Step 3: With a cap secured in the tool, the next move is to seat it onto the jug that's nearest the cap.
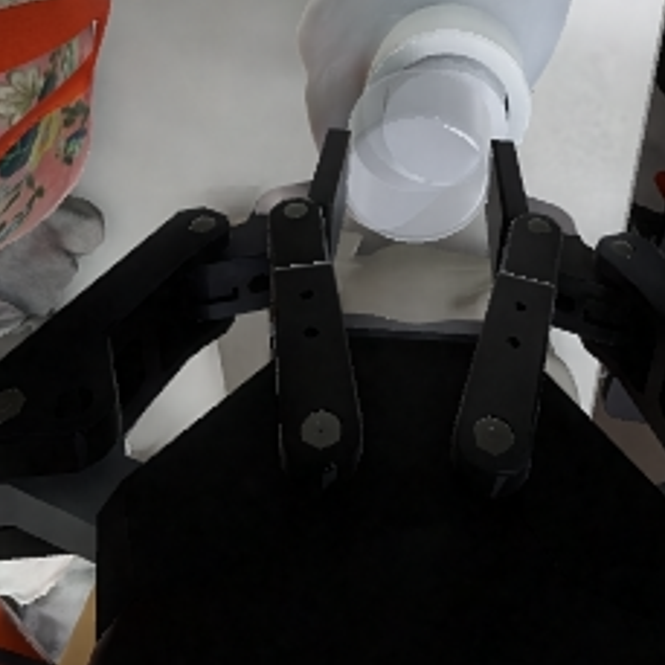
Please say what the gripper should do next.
Swing the cap's rear end 4° towards the camera, pivoting on its leading end. Shift the cap 7.8 mm right. Then push it straight on.
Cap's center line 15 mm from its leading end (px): (418, 159)
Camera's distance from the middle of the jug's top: 21.8 cm
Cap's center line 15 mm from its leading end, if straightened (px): (418, 156)
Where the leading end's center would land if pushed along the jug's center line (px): (420, 127)
